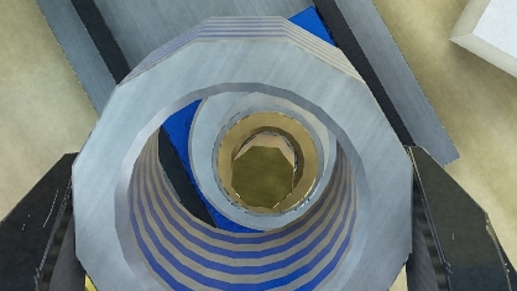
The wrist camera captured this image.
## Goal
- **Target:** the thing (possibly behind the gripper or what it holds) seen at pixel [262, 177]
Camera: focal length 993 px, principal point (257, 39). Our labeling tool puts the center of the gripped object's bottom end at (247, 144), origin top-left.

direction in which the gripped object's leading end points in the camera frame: [0.00, -0.09, 1.00]
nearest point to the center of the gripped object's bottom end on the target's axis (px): (261, 180)
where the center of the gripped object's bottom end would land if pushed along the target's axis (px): (248, 142)
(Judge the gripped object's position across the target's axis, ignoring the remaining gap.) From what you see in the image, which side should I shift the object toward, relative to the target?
The right
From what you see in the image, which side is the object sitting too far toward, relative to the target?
The left
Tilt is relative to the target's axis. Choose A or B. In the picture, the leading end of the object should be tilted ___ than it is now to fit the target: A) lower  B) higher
A
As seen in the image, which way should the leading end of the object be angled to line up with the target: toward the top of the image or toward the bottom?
bottom
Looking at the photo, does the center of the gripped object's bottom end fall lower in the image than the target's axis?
no
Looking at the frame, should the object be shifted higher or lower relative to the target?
Lower
